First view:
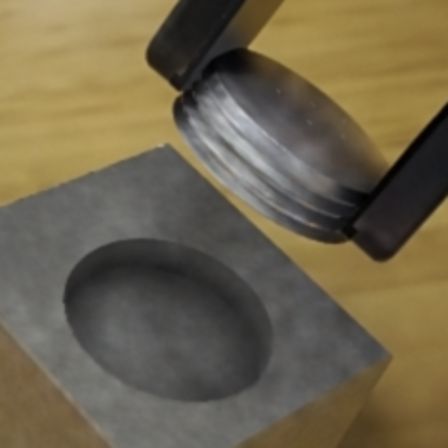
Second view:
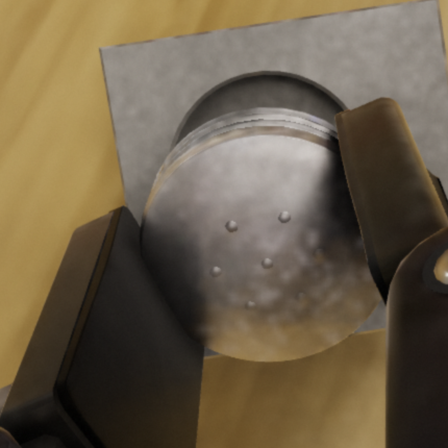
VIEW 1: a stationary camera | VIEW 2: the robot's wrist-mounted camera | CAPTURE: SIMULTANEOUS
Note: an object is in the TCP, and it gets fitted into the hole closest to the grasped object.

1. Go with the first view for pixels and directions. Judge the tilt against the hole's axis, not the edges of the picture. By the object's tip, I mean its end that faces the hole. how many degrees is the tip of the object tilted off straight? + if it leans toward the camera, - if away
+15°

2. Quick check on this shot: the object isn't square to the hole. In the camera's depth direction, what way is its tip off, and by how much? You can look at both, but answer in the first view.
Toward the camera, 15°

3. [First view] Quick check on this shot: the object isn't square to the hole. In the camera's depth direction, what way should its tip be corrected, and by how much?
Away from the camera, 15°

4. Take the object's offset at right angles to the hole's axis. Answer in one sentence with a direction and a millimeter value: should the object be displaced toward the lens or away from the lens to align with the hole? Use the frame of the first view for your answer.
It should be displaced 4 mm toward the lens.

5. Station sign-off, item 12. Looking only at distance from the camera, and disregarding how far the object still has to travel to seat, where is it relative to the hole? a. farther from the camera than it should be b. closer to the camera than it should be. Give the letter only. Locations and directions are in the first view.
a

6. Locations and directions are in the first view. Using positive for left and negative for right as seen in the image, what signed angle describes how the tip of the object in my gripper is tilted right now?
13°

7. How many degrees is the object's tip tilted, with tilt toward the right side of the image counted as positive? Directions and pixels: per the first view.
-13°

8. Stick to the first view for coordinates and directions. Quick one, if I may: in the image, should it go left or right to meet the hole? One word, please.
left

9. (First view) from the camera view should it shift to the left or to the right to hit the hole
to the left

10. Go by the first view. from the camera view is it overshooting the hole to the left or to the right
to the right
